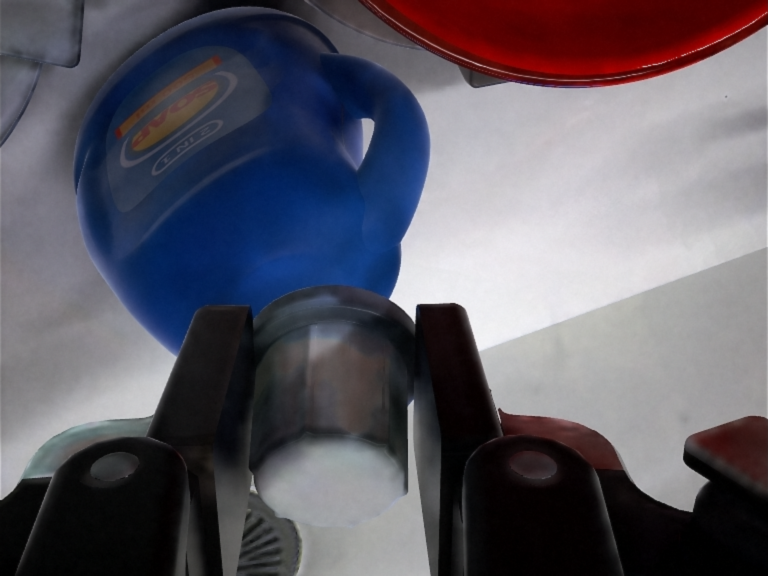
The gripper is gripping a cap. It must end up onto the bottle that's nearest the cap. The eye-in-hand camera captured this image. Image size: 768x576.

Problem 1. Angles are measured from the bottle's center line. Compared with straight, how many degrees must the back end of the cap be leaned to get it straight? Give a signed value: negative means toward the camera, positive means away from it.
-2°

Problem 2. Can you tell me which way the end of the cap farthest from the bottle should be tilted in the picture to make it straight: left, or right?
Right

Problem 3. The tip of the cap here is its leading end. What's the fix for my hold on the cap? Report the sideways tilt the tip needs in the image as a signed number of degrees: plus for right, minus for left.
-20°

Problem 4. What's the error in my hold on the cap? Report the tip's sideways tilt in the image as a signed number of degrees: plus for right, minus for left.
20°

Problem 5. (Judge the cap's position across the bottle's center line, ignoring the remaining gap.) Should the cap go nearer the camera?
No
